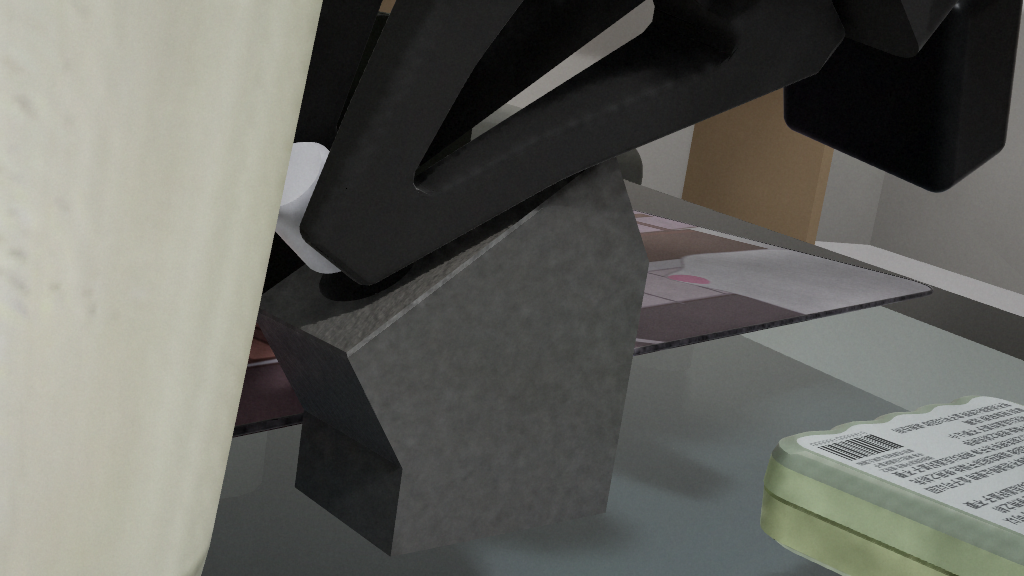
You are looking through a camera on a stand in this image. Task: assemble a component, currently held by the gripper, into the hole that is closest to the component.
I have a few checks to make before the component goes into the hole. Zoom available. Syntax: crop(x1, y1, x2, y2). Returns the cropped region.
crop(230, 110, 490, 370)
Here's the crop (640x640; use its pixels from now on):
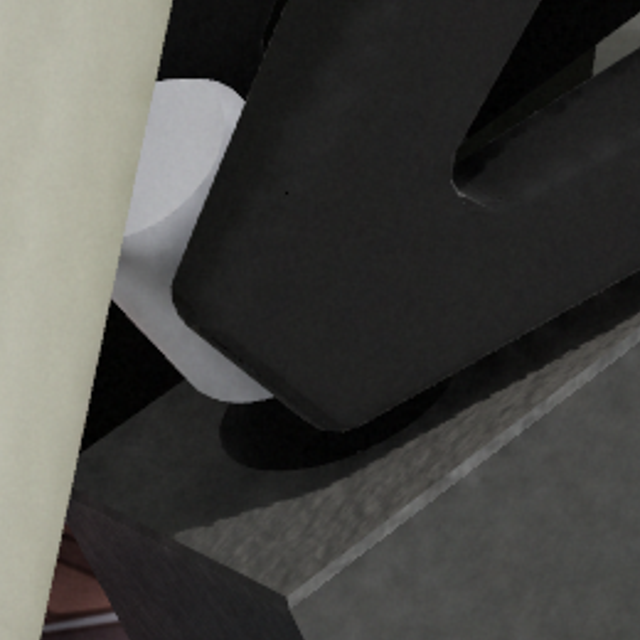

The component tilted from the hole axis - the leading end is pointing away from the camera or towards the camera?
Away

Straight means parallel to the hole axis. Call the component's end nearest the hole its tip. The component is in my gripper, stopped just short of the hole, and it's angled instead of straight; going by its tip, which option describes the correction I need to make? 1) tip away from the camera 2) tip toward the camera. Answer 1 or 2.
2

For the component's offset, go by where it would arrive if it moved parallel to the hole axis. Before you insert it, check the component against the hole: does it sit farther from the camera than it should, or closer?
Closer

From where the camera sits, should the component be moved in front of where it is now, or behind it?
behind

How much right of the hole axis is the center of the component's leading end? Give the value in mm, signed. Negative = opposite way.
-1

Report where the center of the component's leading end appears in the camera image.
(276, 305)

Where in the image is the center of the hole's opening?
(338, 392)

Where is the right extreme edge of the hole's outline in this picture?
(456, 338)

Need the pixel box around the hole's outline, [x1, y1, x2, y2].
[219, 318, 458, 471]

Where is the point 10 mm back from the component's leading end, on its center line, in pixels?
(182, 204)

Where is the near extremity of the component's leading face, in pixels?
(316, 374)

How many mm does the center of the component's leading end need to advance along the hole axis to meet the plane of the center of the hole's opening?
8 mm

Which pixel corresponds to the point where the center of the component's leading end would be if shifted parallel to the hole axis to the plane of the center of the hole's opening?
(326, 412)
